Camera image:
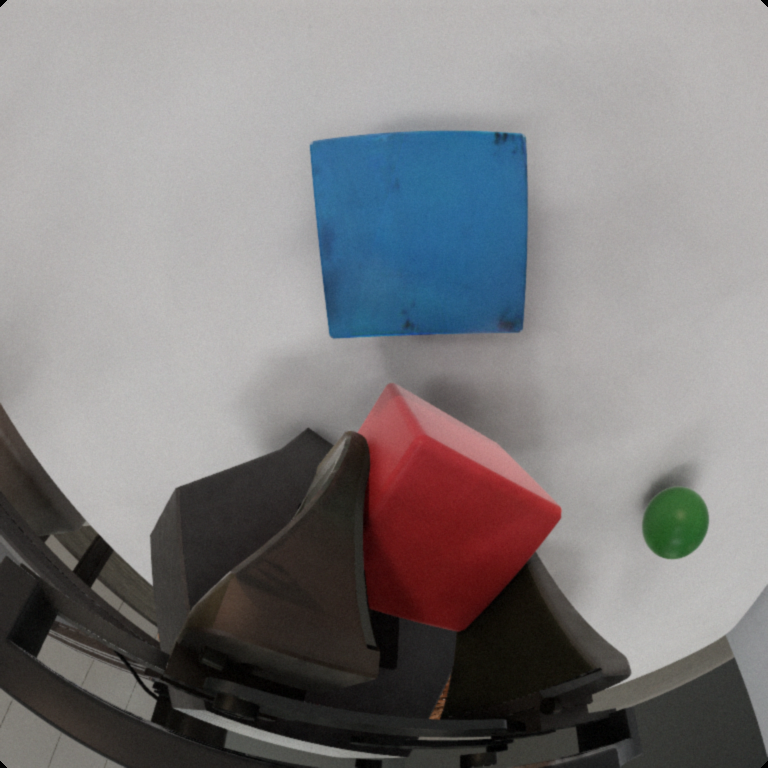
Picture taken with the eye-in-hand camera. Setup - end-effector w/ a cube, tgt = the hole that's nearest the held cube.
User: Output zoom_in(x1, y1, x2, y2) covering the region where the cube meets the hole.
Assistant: zoom_in(160, 330, 590, 760)
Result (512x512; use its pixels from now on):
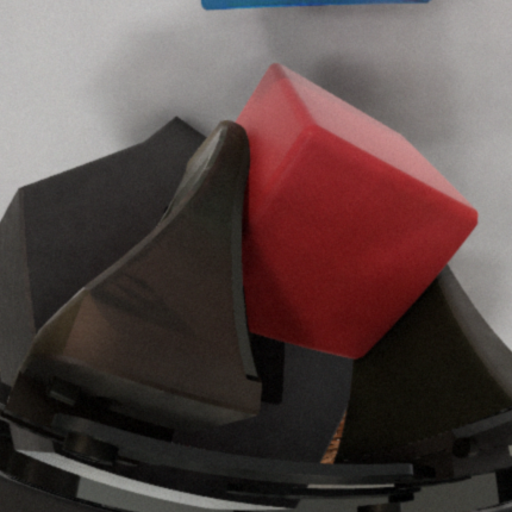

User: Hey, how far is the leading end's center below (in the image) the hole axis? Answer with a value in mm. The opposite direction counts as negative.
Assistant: -0.6

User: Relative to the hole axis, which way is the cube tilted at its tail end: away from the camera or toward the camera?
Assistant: Away

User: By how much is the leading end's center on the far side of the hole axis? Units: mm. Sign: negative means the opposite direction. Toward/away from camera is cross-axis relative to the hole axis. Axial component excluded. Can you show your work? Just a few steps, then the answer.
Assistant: Leading end at (266, 277), hole at (220, 305)
Gap along the axis ≈ 19.3 mm
Pushed straight in, it lands at (224, 301)
Its miss has a component of 5.6 px away from the camera
Scale that way ≈ 2.43 px/mm
Offset = 5.6 / 2.43 = 2.3 mm
Final answer: 2.3

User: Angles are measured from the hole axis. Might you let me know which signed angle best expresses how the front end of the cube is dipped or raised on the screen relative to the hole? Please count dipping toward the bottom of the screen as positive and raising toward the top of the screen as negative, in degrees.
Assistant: +17°

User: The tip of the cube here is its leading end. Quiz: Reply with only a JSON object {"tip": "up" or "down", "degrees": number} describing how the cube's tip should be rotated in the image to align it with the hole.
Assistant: {"tip": "up", "degrees": 17}

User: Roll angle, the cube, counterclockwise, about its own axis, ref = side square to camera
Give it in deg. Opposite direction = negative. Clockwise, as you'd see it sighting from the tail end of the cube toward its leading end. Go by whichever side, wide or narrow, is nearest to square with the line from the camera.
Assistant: 30
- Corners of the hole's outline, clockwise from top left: (167, 203), (288, 272), (281, 406), (121, 347)
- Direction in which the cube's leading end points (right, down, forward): [-0.53, 0.84, 0.15]
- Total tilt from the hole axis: 19°
